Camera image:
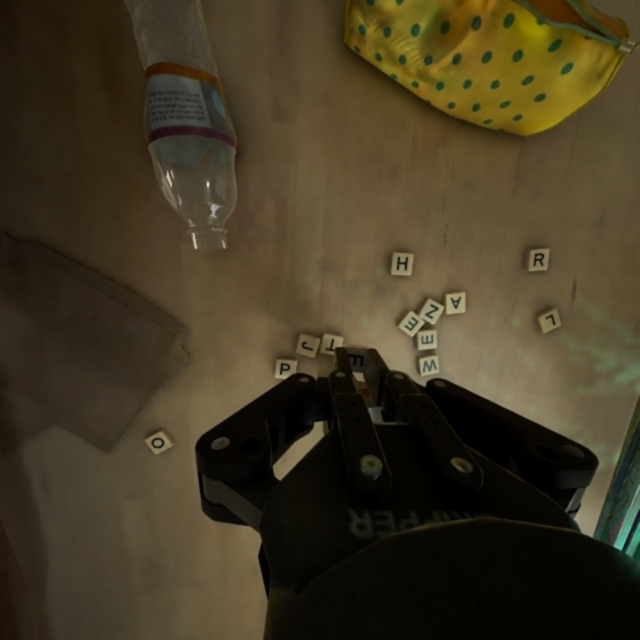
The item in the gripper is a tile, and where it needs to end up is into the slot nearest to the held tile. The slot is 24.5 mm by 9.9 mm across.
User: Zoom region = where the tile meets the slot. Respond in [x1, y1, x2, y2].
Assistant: [300, 310, 400, 410]
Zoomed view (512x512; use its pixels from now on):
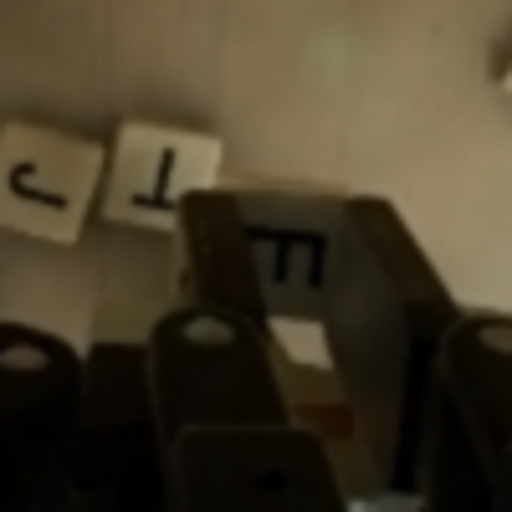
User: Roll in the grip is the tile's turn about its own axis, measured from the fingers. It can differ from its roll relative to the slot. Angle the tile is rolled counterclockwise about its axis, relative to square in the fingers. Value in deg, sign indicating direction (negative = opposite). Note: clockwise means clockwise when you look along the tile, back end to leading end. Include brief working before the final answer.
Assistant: Across its leading end, its midline runs from (203, 305) to (342, 321)
Square in the fingers, that would run from (203, 311) to (341, 316)
So it's rolled about 9° clockwise
=> -9
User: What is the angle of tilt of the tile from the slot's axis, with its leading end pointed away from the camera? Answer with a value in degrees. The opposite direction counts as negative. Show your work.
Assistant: Leading end at (272, 313)
10 mm back along its center line: (279, 246)
If it were straight, that would be at (277, 244)
The difference has a component of 1.9 px closer to the camera
At about 2.46 px/mm, that's 1.9 / 2.46 = 0.8 mm
Its back end leans asin(0.8 / 10) = 5° that way, so its leading end points farther from the camera
=> +5
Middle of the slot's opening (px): (276, 421)
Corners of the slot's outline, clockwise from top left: (182, 403), (355, 405), (374, 440), (191, 438)
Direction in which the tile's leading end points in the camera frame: [-0.05, 0.96, 0.27]
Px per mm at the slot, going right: 7.5
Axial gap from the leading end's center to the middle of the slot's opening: 13.8 mm
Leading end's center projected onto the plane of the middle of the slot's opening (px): (265, 407)
